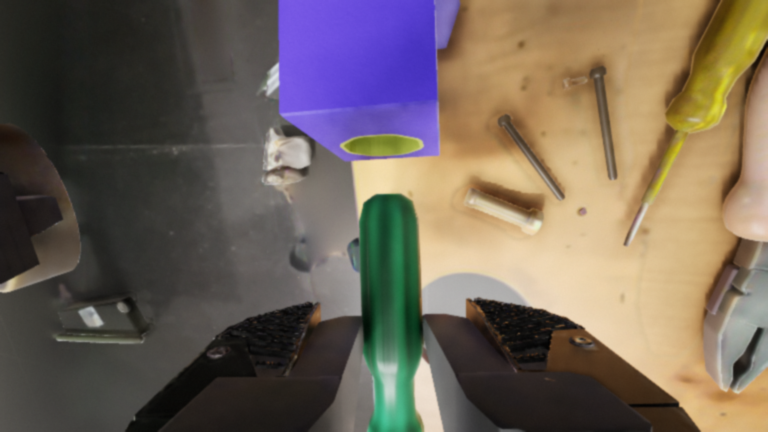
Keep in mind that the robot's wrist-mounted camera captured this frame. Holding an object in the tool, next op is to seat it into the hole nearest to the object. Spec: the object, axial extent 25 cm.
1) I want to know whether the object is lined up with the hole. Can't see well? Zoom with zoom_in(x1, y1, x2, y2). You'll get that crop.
zoom_in(210, 20, 590, 400)
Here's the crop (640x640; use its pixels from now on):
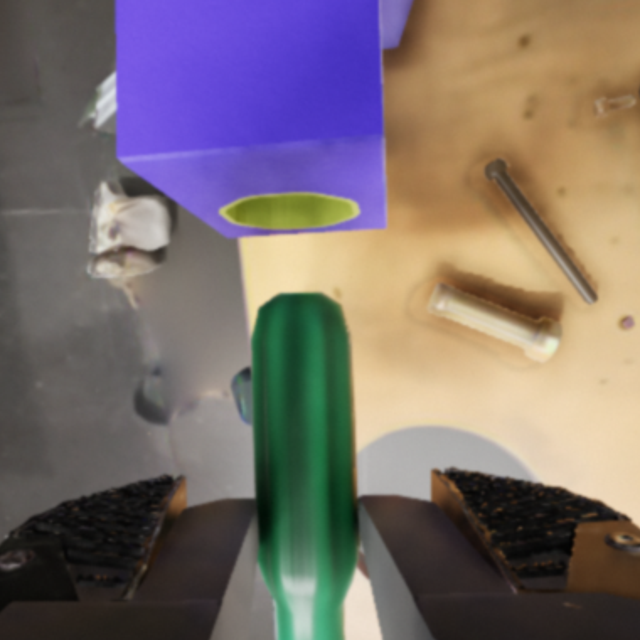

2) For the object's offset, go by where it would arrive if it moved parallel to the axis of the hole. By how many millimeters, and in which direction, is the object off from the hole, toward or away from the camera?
7 mm away from the camera

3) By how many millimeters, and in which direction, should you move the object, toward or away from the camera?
7 mm toward the camera

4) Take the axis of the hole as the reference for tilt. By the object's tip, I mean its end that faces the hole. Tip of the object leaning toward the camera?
Yes

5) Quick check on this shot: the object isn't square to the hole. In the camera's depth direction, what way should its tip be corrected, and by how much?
Away from the camera, 7.7°

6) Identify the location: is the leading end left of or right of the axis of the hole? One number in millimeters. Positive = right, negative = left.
+2

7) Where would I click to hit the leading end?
(300, 292)

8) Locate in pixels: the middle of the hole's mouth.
(290, 213)

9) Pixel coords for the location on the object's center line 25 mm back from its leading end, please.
(303, 401)

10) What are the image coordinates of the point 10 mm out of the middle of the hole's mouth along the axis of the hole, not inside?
(291, 259)

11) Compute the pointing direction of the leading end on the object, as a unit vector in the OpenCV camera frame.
[-0.03, -1.00, -0.08]

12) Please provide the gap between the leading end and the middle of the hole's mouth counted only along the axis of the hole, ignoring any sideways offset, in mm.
16

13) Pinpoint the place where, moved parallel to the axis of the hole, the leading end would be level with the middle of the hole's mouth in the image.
(298, 221)

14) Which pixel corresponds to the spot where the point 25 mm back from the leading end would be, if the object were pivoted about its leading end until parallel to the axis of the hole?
(302, 403)

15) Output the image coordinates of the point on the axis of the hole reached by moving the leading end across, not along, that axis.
(291, 288)

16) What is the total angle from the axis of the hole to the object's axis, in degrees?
7.7
